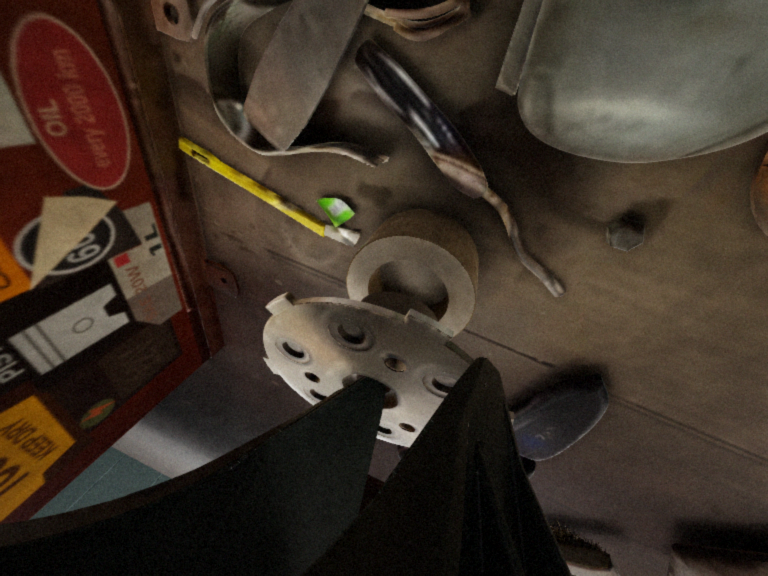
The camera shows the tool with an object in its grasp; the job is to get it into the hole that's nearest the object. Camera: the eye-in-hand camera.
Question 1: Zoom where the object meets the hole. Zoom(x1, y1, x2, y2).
zoom(280, 210, 500, 430)
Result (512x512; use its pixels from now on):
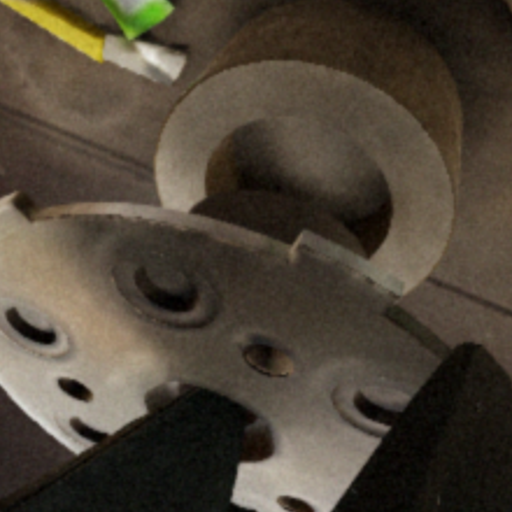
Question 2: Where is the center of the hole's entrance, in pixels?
(294, 202)
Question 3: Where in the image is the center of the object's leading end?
(273, 263)
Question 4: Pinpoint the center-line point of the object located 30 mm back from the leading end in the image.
(230, 369)
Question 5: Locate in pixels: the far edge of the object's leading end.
(250, 316)
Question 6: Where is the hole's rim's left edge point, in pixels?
(206, 165)
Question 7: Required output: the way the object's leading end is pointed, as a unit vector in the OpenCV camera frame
[0.33, -0.63, 0.70]
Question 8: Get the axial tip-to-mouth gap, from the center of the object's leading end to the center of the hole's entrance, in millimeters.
26.4 mm
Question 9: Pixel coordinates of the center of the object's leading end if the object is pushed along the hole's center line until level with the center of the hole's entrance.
(298, 201)
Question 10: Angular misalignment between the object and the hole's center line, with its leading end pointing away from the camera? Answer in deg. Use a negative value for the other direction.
-7
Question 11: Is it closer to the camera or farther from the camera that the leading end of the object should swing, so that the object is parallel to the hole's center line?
Farther
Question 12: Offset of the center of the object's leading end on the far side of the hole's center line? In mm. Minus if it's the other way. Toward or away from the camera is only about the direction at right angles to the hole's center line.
-0.9
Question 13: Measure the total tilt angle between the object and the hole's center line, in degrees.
7 degrees
